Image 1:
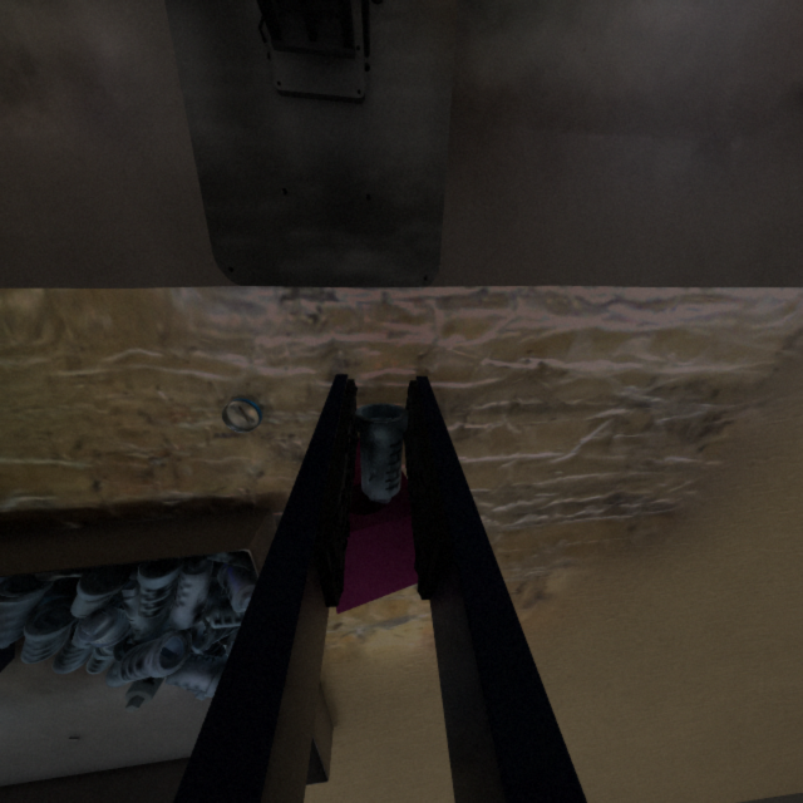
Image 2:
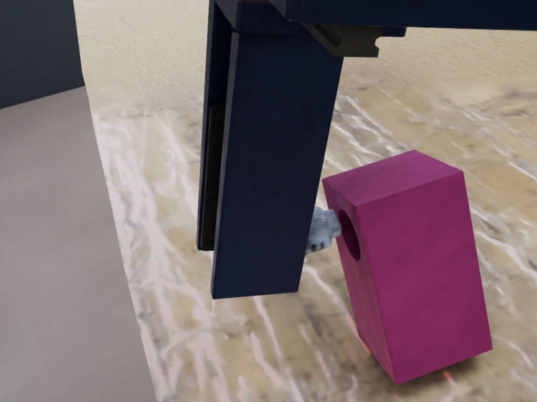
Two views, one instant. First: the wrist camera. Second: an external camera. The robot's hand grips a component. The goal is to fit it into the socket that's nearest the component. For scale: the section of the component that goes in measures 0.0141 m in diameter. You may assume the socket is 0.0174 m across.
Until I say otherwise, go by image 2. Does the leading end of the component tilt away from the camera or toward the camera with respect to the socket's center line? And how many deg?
Toward, 1°

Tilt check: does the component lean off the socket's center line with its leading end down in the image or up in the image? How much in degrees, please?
0°

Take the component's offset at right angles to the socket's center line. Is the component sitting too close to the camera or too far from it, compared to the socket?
Too far

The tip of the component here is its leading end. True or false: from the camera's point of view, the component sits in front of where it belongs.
False
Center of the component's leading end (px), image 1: [381, 497]
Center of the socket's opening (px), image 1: [365, 497]
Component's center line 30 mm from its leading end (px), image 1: [381, 421]
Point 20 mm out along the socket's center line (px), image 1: [364, 449]
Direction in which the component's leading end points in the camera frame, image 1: [-0.03, 0.94, 0.33]
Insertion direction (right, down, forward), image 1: [-0.02, 0.94, 0.33]
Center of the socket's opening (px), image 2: [349, 235]
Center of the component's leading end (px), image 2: [337, 221]
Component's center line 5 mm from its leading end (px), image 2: [322, 226]
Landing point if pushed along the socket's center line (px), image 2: [341, 220]
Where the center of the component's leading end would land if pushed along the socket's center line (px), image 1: [381, 500]

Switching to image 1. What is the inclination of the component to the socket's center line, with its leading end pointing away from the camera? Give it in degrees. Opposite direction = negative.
0

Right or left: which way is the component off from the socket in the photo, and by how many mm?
Right, 6 mm

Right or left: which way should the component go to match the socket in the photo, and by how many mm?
Left, 6 mm

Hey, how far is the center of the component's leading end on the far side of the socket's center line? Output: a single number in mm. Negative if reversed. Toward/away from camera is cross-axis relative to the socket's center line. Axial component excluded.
-2
